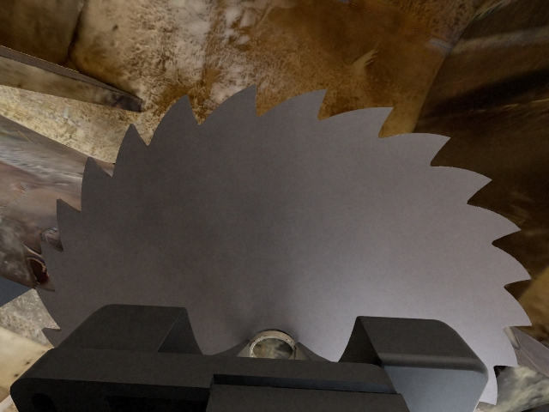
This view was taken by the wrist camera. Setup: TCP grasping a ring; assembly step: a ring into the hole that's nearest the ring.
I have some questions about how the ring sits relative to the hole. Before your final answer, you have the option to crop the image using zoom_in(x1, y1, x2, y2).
zoom_in(240, 290, 350, 400)
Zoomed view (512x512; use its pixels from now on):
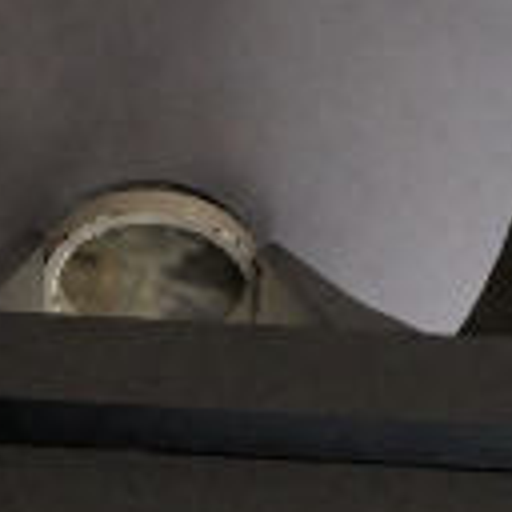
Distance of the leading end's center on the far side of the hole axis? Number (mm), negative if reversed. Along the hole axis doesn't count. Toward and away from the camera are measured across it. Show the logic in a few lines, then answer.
Leading end at (152, 274), hole at (150, 270)
Gap along the axis ≈ 2.3 mm
Pushed straight in, it lands at (153, 260)
Its miss has a component of 10.2 px closer to the camera
Scale that way ≈ 5.78 px/mm
Offset = 10.2 / 5.78 = 1.8 mm
Answer: -1.8
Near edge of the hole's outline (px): (155, 178)
